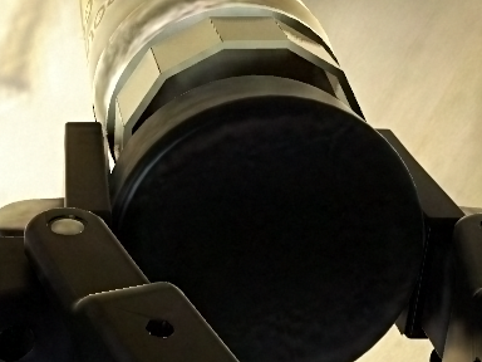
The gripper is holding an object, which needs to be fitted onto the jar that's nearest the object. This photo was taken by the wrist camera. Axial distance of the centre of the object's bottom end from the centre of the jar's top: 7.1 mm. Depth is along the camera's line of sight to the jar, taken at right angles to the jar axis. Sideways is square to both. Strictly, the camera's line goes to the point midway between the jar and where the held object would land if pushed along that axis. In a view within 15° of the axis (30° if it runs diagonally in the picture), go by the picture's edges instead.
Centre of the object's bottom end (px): [247, 215]
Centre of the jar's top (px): [242, 154]
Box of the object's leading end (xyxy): [101, 73, 390, 347]
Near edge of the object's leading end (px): [186, 88]
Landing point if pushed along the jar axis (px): [237, 192]
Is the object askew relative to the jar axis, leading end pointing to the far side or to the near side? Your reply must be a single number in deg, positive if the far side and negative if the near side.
12
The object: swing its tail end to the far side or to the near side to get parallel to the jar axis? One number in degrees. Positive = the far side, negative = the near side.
12
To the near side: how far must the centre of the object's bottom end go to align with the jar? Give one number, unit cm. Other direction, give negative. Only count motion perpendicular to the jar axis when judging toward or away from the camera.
0.67
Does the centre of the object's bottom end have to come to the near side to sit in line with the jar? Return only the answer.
Yes
